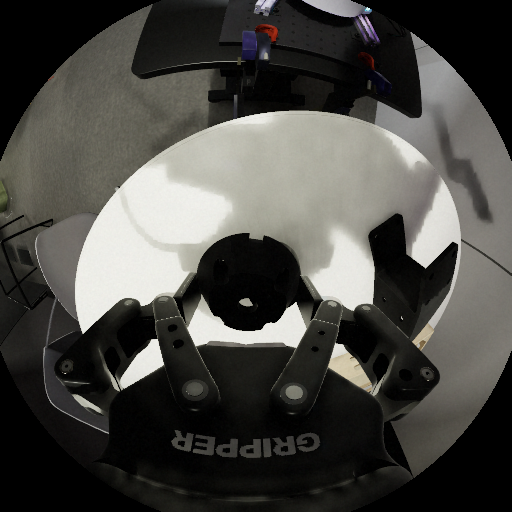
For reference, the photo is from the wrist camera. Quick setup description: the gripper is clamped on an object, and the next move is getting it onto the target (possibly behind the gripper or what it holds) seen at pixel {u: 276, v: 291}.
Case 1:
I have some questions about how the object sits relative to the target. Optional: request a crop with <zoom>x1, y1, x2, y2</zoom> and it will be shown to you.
<zoom>170, 180, 390, 400</zoom>
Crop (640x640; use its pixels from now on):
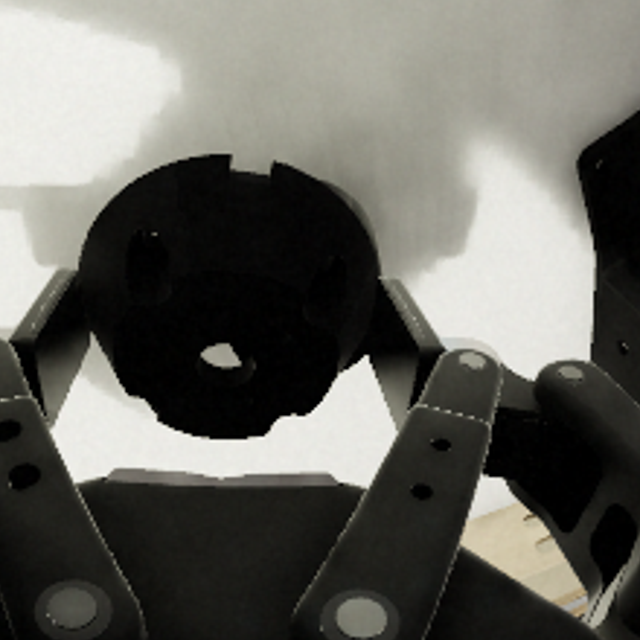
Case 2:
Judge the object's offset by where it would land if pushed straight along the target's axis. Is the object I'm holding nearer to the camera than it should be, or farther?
It's nearer than it should be.
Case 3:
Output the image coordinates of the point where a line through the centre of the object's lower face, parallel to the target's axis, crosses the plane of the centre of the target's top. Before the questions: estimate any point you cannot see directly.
[223, 266]
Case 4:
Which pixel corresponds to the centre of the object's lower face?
[227, 299]
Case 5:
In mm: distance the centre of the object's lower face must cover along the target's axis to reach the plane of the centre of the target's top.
14.9 mm
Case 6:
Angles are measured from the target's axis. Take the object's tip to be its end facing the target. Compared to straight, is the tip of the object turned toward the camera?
No
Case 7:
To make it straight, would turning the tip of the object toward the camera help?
Yes
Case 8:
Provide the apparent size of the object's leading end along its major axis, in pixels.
301
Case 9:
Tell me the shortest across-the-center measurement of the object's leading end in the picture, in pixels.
250
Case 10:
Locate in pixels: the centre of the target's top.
[310, 324]
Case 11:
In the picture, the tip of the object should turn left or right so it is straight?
left
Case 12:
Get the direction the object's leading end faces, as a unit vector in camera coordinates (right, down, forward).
[-0.02, -0.45, 0.90]
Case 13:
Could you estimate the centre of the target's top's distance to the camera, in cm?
16.0 cm
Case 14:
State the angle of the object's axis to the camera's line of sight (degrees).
34.6
